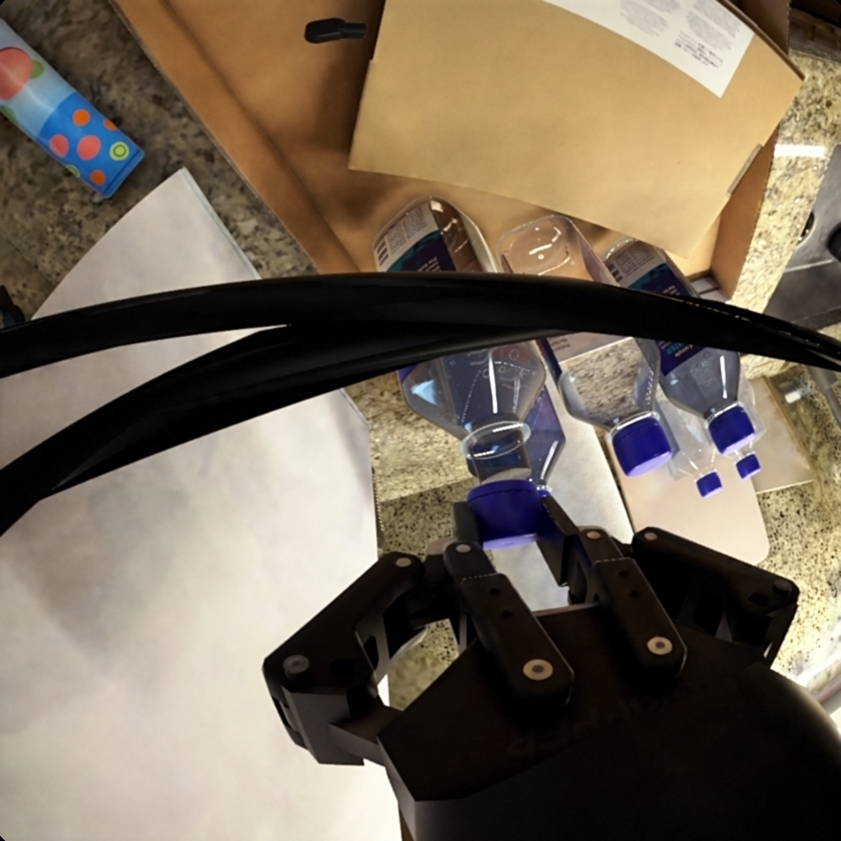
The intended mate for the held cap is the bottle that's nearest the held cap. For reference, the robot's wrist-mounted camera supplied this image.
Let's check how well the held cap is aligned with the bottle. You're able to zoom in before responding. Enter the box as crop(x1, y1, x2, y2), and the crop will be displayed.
crop(450, 440, 560, 550)
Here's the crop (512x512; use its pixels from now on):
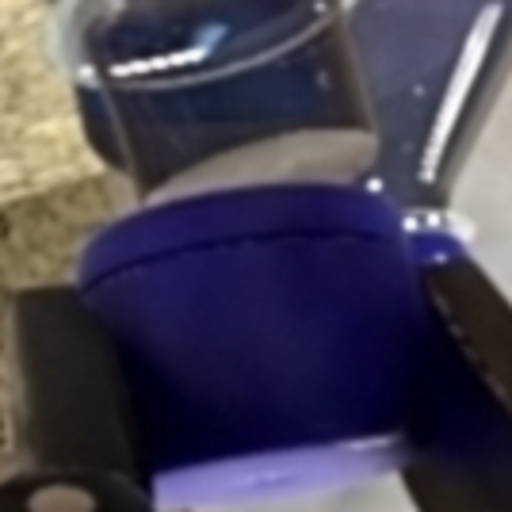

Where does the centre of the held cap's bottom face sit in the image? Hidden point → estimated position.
x=237, y=236

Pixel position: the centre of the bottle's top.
x=262, y=183

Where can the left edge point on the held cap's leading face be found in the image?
x=74, y=261

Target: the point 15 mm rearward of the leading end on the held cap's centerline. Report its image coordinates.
x=258, y=401

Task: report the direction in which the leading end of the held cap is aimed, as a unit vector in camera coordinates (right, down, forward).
[-0.06, -0.88, 0.46]

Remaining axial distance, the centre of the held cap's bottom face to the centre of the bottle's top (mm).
6.0 mm

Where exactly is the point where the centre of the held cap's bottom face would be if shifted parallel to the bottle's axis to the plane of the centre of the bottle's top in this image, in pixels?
x=219, y=173

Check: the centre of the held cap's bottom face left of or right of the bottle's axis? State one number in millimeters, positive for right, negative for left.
-3.4

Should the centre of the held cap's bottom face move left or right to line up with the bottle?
Right

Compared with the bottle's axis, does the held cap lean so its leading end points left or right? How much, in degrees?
8° right

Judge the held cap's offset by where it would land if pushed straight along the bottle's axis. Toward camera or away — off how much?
6.2 mm toward the camera.

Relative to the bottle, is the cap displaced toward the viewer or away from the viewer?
Toward the viewer
